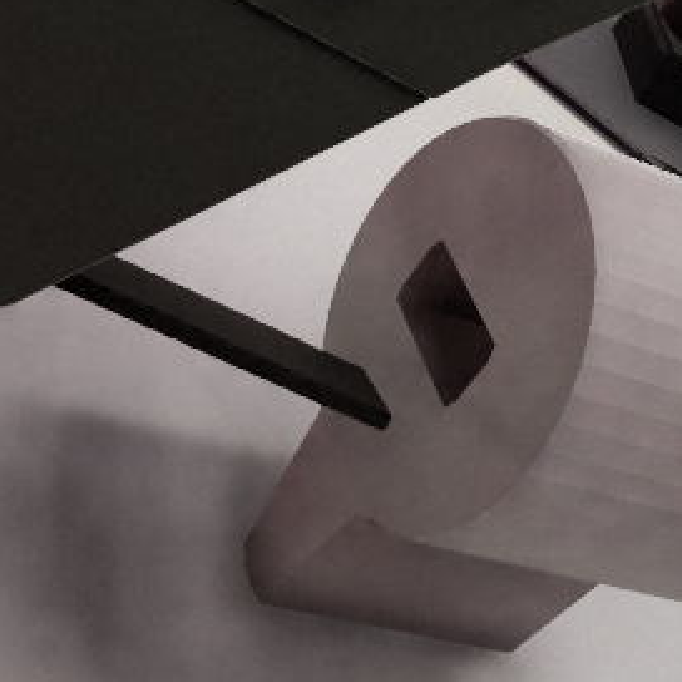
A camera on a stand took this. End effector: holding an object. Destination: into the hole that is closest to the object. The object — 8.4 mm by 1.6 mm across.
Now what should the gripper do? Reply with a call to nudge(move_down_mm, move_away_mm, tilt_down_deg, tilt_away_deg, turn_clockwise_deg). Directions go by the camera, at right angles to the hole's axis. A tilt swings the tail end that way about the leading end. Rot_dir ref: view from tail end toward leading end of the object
nudge(-7.6, 0.7, 8, -6, 15)

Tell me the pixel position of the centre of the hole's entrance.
[443, 321]

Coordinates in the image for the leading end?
[375, 400]

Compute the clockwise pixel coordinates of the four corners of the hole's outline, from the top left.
[440, 235], [497, 349], [446, 412], [394, 295]

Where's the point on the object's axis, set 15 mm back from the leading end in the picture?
[215, 328]

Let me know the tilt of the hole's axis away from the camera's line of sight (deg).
54

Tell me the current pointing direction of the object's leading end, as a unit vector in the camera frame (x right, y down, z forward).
[0.86, 0.41, 0.30]

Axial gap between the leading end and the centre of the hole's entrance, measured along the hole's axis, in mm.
4.9 mm

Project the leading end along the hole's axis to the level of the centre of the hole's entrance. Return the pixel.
[423, 413]
